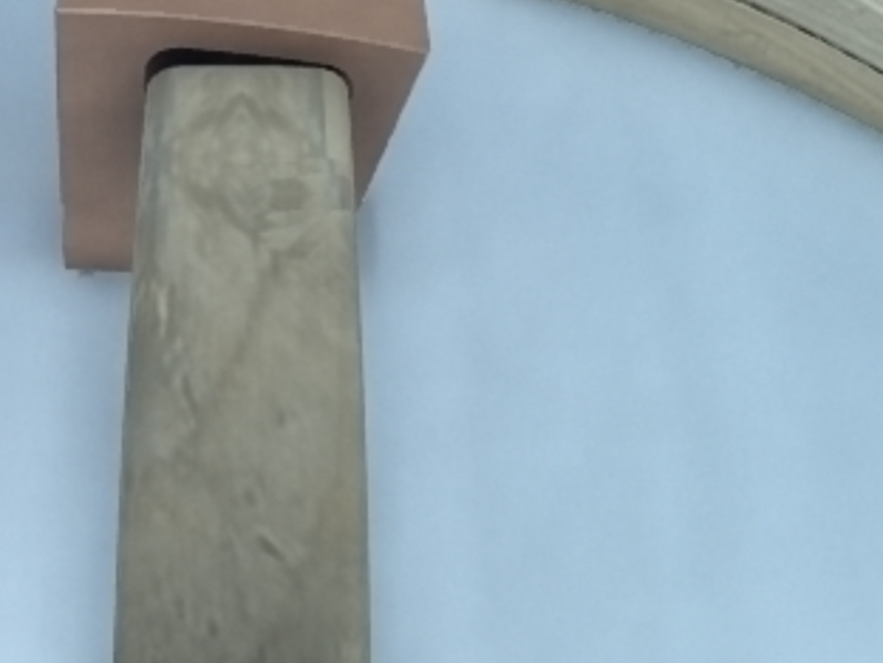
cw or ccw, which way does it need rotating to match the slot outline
cw
